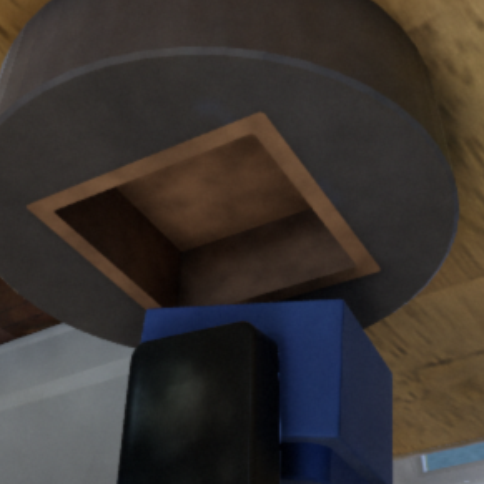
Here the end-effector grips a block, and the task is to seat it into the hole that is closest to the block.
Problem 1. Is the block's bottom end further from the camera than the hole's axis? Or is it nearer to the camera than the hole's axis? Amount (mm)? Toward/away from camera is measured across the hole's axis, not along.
21 mm further
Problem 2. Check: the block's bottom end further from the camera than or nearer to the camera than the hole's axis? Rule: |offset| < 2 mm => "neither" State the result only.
further
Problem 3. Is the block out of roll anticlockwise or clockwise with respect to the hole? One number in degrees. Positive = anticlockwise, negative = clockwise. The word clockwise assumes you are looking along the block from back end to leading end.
-9
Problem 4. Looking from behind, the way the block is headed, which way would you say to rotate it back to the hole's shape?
Counterclockwise.
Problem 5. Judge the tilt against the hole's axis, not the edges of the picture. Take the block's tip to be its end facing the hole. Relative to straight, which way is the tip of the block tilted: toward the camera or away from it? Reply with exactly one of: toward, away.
toward
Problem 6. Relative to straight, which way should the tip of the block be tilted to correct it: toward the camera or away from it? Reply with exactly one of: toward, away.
away
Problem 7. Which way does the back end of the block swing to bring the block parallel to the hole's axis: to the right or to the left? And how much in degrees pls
5° right
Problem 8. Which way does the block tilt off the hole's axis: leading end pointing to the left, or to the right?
right
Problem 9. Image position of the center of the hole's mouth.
(209, 239)
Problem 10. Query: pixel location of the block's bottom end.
(274, 341)
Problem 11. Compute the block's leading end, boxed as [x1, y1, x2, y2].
[145, 297, 392, 374]
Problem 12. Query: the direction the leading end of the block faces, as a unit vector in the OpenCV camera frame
[0.12, -0.83, 0.54]
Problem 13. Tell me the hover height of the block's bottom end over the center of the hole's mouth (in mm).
5
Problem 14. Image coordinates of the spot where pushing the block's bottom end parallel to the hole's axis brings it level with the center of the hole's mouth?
(273, 315)
